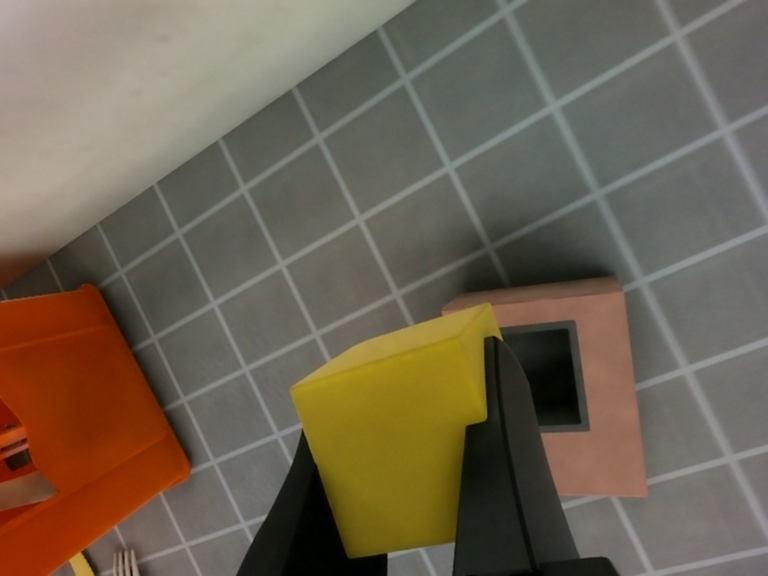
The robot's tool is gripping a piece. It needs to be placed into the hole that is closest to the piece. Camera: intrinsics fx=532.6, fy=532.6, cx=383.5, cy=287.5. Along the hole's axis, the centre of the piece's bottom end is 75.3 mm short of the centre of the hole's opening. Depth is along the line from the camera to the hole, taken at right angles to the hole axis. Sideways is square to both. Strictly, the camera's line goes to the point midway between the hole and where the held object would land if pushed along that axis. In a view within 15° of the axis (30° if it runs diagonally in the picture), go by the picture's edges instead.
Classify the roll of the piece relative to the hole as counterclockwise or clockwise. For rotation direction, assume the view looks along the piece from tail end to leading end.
counterclockwise

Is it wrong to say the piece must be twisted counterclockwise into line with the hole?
Yes

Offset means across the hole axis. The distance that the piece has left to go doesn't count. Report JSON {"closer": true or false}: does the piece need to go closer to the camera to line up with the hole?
{"closer": false}

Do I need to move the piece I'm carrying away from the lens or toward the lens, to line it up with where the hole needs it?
I need to move it away from the lens.

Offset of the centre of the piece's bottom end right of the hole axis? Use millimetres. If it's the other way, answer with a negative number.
-18.5

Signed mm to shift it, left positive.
-18.5 mm

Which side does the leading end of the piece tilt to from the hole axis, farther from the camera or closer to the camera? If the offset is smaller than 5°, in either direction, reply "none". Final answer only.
none

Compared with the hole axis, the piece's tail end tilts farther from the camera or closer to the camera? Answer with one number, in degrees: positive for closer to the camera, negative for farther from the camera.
0.0

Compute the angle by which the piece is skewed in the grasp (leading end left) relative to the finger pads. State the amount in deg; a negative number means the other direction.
-0.3

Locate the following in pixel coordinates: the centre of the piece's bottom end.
[444, 392]

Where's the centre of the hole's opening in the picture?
[523, 380]

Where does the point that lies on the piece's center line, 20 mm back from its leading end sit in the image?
[420, 424]

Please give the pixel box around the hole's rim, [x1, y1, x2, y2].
[469, 328, 581, 427]

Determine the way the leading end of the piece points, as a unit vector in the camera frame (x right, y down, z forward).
[0.35, -0.15, 0.93]

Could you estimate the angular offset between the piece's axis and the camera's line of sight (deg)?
23.9

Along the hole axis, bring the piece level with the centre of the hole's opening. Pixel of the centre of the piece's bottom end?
[492, 324]
